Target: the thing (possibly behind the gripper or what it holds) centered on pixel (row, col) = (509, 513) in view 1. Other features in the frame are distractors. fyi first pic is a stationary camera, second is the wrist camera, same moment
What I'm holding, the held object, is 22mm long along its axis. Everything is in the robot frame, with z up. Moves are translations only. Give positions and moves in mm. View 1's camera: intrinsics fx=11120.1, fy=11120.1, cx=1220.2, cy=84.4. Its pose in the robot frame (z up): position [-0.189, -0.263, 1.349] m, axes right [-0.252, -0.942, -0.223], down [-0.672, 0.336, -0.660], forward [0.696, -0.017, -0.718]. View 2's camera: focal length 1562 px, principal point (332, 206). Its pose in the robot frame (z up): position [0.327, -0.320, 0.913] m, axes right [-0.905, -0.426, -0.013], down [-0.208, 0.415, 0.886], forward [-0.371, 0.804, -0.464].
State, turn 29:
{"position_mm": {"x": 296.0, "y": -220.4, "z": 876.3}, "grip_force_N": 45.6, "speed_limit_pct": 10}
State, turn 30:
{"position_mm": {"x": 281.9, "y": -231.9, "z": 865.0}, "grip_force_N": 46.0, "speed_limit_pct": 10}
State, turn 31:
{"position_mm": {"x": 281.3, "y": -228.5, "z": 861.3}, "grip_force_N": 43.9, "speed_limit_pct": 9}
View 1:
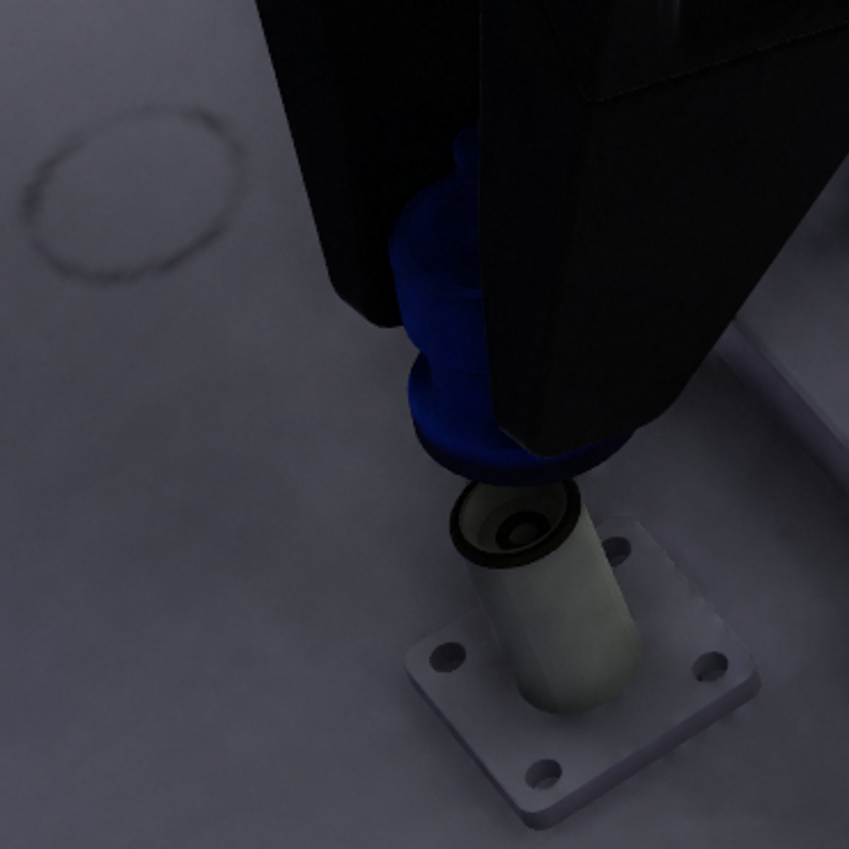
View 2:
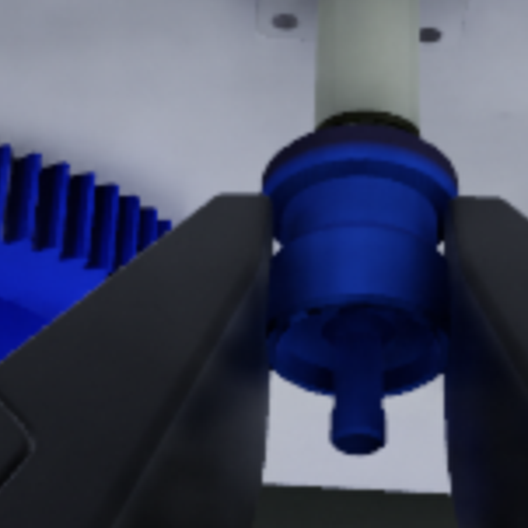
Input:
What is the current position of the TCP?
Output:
{"x": 281.3, "y": -228.5, "z": 861.3}

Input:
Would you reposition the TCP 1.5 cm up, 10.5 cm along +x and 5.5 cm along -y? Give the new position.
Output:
{"x": 386.3, "y": -283.5, "z": 876.3}

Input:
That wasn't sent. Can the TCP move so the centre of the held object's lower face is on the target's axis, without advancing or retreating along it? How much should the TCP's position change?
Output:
{"x": -2.1, "y": 3.1, "z": 0.0}
